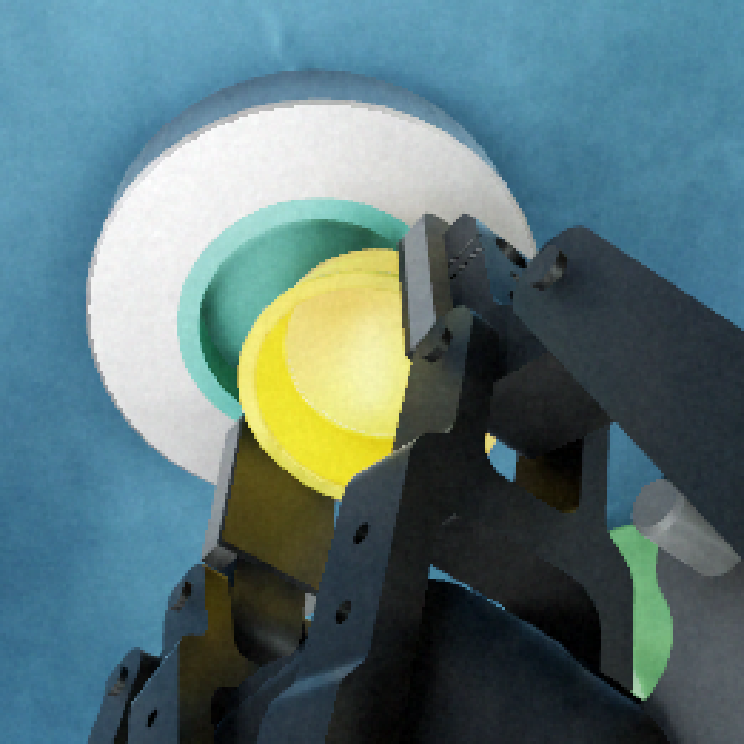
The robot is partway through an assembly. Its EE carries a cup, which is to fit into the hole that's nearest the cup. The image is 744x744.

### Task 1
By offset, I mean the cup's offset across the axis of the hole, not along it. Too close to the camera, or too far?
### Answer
Too far.
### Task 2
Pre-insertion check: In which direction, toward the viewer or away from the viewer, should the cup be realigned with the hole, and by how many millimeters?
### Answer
Toward the viewer, 3 mm
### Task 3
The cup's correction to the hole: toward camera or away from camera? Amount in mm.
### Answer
Toward camera, 3 mm.
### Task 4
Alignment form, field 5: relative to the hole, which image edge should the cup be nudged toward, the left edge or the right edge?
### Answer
Left edge
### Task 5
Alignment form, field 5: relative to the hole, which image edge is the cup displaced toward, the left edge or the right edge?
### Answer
Right edge
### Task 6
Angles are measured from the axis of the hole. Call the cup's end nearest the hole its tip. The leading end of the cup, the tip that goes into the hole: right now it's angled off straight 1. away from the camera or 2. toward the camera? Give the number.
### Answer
1
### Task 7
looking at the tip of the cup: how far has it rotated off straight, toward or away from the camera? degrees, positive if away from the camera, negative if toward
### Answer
+5°
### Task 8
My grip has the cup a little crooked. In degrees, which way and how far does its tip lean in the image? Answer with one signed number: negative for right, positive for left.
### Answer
-14°
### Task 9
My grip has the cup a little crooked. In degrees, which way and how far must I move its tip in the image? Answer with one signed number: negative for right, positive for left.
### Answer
14°
